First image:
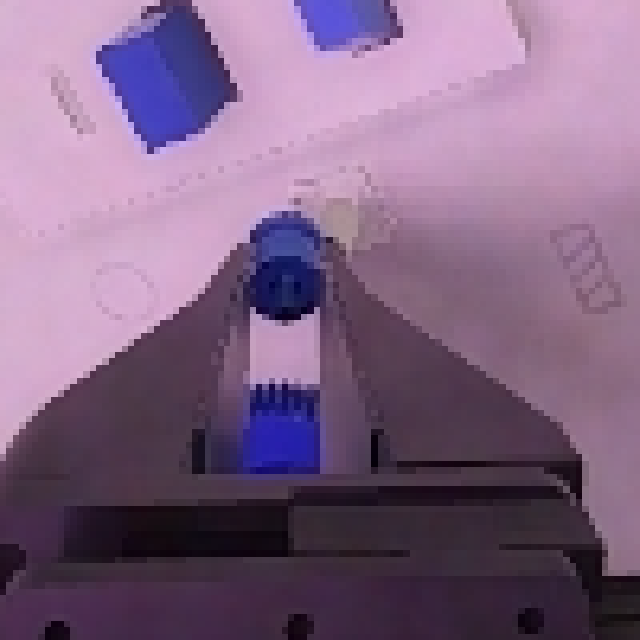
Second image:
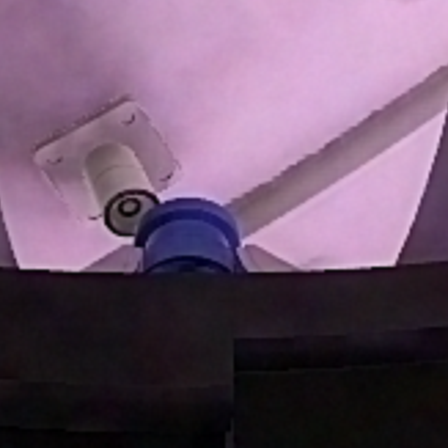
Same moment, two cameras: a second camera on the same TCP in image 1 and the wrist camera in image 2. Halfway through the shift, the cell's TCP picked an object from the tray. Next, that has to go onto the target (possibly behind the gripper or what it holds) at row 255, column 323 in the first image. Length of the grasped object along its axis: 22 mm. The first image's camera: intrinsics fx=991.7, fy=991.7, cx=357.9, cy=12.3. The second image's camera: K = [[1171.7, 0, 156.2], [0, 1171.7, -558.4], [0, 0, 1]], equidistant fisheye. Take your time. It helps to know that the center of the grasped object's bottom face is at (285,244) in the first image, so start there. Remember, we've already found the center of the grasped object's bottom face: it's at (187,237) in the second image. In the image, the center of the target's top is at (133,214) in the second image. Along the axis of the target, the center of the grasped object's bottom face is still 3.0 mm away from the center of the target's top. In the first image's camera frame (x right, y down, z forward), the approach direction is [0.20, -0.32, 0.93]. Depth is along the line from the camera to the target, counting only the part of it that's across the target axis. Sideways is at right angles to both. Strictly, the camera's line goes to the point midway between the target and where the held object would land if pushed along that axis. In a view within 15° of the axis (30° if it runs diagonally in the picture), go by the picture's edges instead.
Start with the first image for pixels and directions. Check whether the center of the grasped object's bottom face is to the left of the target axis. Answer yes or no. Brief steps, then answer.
Leading end at (285,244), target at (323,255)
Gap along the axis ≈ 3.0 mm
Pushed straight on, it lands at (289,236)
Its miss has a component of 39.3 px left
Scale that way ≈ 5.21 px/mm
Offset = 39.3 / 5.21 = 7.5 mm
Answer: Yes

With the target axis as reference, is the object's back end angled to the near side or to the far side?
Near side

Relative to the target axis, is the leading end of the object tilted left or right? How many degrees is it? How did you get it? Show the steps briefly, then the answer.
Leading end at (285,244)
20 mm back along its center line: (285,308)
If it were straight, that would be at (254,307)
The difference has a component of 29.1 px right
At about 5.87 px/mm, that's 29.1 / 5.87 = 5.0 mm
Its back end leans asin(5.0 / 20) = 14° that way, so its leading end points left
Answer: Left, 14°

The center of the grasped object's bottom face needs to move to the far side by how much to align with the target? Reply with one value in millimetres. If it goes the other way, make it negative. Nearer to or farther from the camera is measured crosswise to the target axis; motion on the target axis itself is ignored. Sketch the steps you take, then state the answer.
The first image: leading end at (285,244), target at (323,255)
The second image: leading end at (187,237), target at (133,214)
Let g be the gap along the axis, d the offset away from the first image's camera, and s the offset to the right in the first image
s ≈ -7.5 mm
In the first image it looks 1.0 mm out along the axis: 0.58 g + 0.82 d + 0.03 s = 1.0
In the second image it looks 6.1 mm out along the axis: 0.56 g - 0.64 d - 0.53 s = 6.1
Solving: g = 3.0 mm, d = -0.7 mm
Answer: 0.7
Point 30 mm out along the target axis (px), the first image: (281,355)
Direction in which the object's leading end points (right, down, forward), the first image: [-0.07, -0.33, 0.94]
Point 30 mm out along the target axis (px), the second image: (193,334)
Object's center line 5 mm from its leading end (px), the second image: (187,256)
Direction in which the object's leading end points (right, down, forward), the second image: [0.02, 0.09, 1.00]
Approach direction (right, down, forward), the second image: [-0.25, 0.10, 0.96]
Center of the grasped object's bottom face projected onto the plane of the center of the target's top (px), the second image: (181,226)
